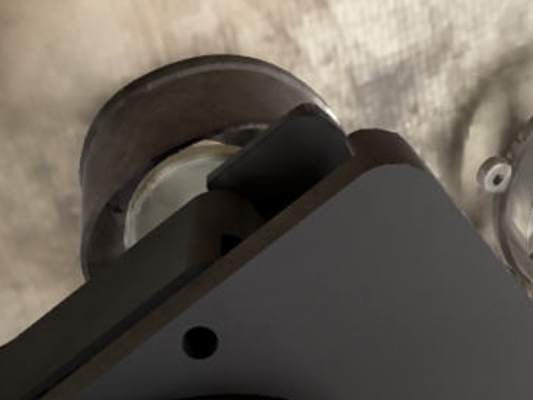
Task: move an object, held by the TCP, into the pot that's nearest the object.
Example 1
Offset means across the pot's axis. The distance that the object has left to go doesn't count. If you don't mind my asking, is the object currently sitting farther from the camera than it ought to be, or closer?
closer
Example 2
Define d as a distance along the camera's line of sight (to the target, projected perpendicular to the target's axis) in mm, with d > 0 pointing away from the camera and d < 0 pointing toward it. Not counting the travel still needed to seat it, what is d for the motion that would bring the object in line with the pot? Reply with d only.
13
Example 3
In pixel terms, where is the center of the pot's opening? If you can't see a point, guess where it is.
[230, 257]
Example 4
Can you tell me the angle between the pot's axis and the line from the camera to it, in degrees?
34
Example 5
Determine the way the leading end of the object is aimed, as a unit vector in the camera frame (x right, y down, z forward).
[-0.13, -0.32, 0.94]
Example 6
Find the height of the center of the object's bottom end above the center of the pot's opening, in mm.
5
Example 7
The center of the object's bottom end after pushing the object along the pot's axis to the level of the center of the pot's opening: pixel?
[212, 217]
